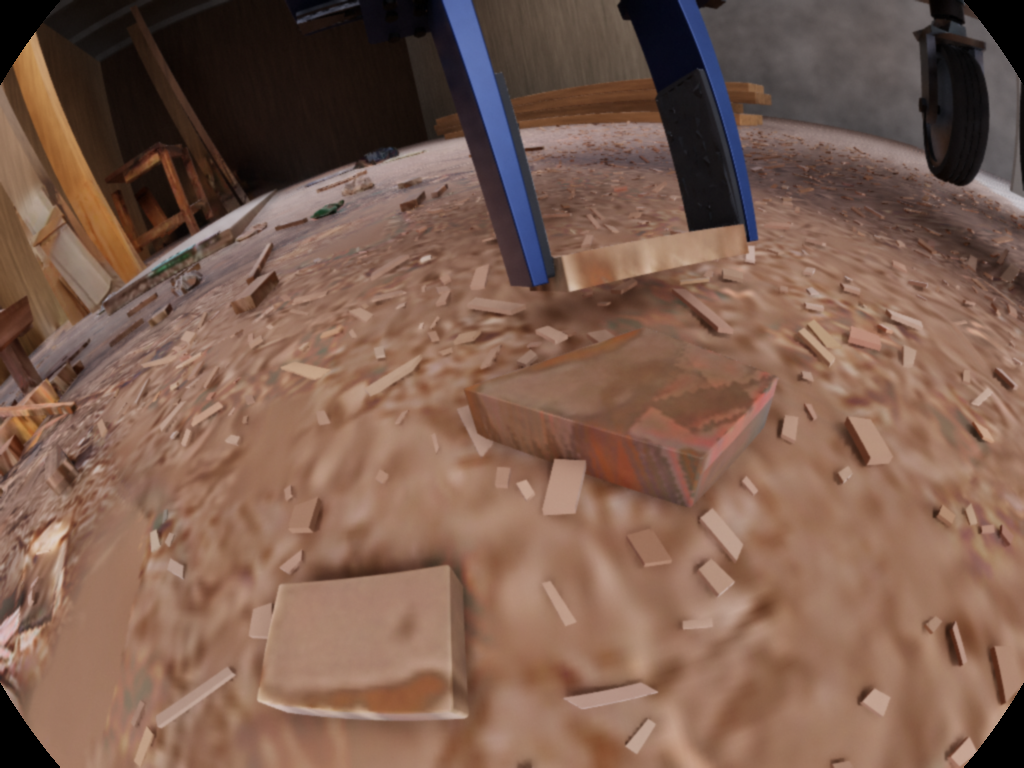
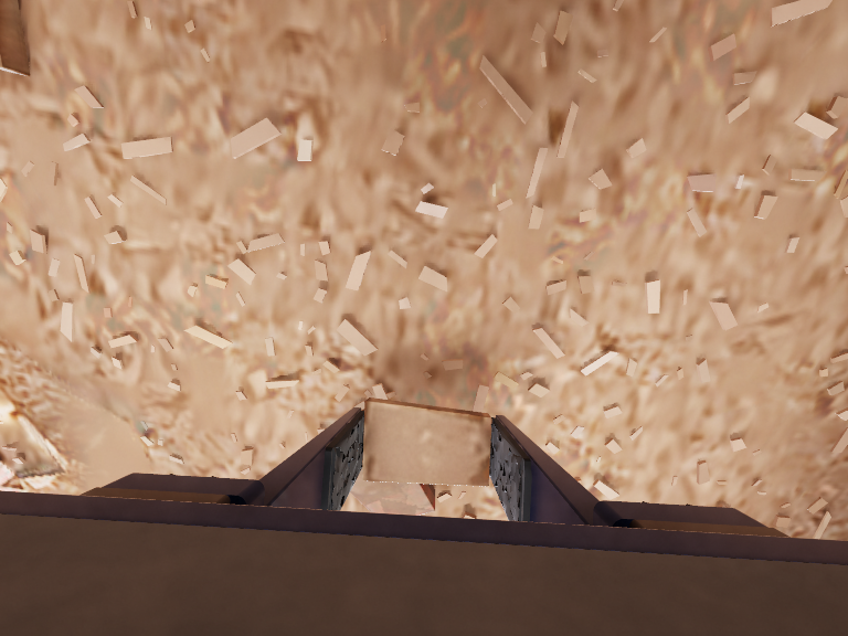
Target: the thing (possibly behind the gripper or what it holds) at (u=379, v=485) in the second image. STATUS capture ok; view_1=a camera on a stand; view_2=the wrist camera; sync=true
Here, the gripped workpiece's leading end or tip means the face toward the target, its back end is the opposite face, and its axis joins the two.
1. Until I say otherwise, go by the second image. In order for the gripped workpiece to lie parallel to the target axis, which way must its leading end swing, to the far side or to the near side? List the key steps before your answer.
If it were straight, the gripped workpiece would be seen about 37° from end-on
It's seen about 16° from end-on
Its back end leans 37 - 16 = 21° to the near side, so its leading end points to the far side
Answer: Near side
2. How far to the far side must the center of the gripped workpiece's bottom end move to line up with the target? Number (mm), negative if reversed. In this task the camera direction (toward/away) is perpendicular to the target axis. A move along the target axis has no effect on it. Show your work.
The second image: leading end at (427, 437), target at (379, 485)
The first image: leading end at (639, 270), target at (627, 378)
Let g be the gap along the axis, d the offset away from the second image's camera, and s the offset to the right in the second image
s ≈ 19.1 mm
In the second image it looks -22.6 mm out along the axis: 0.7 g + 0.71 d - 0.05 s = -22.6
In the first image it looks 29.6 mm out along the axis: 0.79 g - 0.57 d + 0.23 s = 29.6
Solving: g = 5.8 mm, d = -36.2 mm
Answer: 36.2
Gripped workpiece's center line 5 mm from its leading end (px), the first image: (635, 252)
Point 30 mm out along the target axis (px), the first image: (622, 230)
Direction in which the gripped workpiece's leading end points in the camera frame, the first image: [0.24, 0.93, 0.27]
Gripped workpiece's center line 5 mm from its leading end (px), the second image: (427, 441)
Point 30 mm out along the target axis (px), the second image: (366, 541)
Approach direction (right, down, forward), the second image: [0.05, -0.29, 0.95]
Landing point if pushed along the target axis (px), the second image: (427, 429)
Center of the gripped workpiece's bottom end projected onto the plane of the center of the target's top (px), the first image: (639, 289)
